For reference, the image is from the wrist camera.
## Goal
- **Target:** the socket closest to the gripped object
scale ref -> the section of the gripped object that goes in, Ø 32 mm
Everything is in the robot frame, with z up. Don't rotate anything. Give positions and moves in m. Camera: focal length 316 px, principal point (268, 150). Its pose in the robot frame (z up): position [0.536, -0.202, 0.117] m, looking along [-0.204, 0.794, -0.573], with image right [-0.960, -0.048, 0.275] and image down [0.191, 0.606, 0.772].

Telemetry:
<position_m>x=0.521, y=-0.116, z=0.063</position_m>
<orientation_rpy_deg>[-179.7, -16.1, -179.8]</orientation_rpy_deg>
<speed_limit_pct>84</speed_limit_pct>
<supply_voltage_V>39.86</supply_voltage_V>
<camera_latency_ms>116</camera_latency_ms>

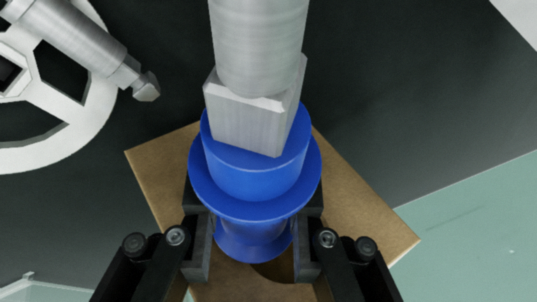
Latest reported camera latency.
116 ms

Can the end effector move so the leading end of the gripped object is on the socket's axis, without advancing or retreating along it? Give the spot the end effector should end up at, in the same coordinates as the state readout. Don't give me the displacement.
x=0.510, y=-0.116, z=0.070

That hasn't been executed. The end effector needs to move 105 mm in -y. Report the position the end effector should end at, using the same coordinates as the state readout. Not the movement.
x=0.521, y=-0.221, z=0.063
